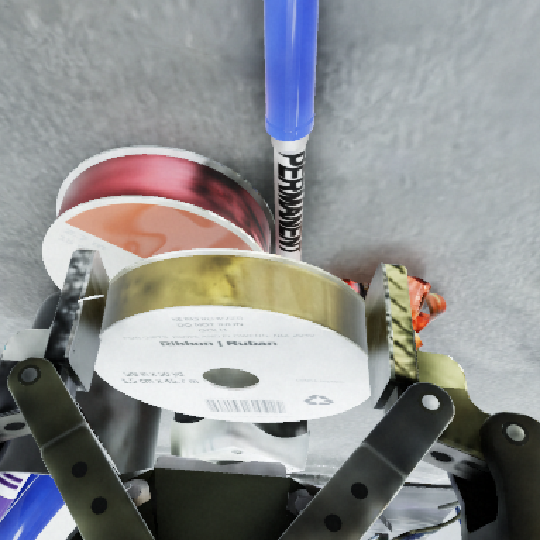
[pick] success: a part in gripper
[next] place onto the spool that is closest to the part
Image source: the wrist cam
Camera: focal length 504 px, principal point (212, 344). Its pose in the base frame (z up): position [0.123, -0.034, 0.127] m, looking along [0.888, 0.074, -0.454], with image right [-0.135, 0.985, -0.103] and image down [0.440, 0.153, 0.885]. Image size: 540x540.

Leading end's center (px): (233, 327)
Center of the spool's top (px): (158, 280)
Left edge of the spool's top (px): (42, 263)
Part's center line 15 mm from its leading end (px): (229, 364)
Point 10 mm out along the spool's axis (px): (154, 300)
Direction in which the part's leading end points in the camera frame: [0.10, -0.90, 0.43]
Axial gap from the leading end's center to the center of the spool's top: 29.1 mm
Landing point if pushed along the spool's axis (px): (239, 264)
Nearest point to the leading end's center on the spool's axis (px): (147, 340)
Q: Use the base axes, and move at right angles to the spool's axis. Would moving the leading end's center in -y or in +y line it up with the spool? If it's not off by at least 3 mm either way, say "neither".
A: -y
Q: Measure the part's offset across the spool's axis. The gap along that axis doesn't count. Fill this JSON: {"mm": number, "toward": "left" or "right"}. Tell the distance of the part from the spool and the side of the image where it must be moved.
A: {"mm": 32.3, "toward": "left"}
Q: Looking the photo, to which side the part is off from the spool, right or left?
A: Right
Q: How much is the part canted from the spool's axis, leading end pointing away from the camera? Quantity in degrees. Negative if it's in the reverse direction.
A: -2
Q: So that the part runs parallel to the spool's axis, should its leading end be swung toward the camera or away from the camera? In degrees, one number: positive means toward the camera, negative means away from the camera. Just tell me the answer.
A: -2
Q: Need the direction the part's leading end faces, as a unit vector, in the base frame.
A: [-0.03, 0.00, -1.00]
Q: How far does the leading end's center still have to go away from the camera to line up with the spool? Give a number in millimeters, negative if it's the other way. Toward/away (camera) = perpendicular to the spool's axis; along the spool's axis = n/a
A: 20.5
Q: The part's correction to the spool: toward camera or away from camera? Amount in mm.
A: Away from camera, 20.5 mm.
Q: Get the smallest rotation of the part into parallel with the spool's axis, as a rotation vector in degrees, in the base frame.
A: [0, -2, 0]
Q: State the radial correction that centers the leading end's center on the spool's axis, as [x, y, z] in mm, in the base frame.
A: [21.4, -31.8, 0.0]
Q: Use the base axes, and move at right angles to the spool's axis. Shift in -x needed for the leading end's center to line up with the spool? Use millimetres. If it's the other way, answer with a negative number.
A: -21.4
